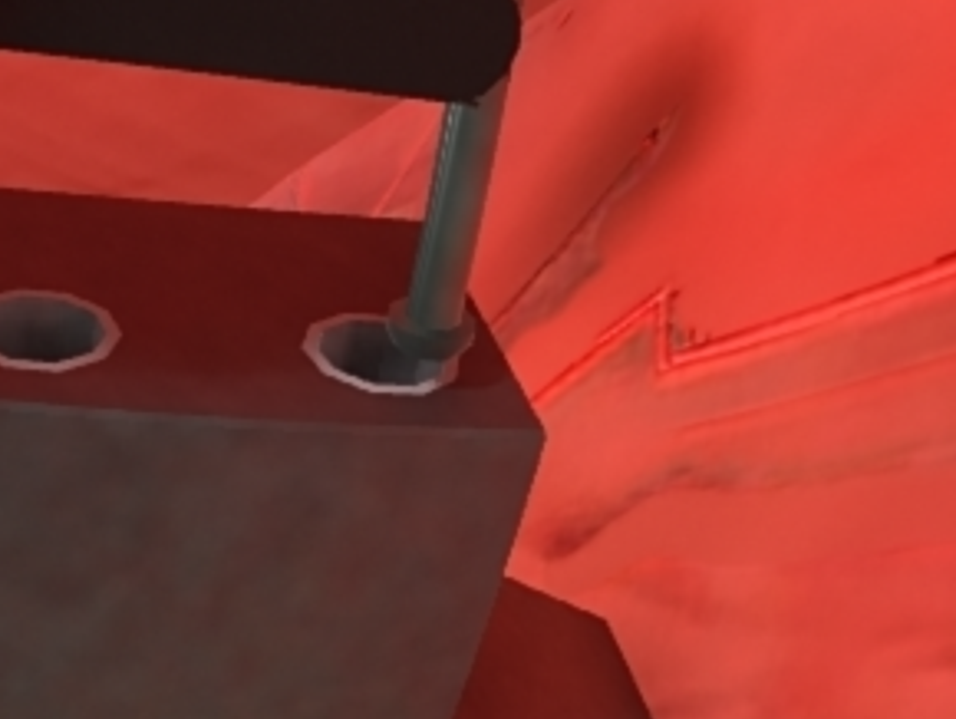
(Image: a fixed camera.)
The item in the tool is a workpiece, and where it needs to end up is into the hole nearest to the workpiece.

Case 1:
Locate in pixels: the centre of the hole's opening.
(381,351)

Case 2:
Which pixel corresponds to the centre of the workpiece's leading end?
(425,348)

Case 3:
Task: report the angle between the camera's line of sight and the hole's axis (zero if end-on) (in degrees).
62 deg

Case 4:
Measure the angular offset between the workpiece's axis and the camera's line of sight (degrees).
62 deg

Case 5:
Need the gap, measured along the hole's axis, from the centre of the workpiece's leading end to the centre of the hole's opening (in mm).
2 mm

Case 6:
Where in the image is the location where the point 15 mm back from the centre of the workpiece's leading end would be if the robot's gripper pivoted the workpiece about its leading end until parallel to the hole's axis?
(467,143)

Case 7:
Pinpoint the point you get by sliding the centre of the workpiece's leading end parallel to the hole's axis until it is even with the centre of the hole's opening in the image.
(419,377)

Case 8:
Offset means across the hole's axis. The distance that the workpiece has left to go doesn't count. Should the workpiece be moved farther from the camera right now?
Yes

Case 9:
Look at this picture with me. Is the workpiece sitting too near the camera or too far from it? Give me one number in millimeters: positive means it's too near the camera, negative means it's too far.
+3 mm

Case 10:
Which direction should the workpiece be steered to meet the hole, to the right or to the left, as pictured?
It should be steered to the left.

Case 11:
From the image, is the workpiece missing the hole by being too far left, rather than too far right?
No

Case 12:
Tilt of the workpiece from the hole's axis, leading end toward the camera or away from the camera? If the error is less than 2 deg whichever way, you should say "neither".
neither
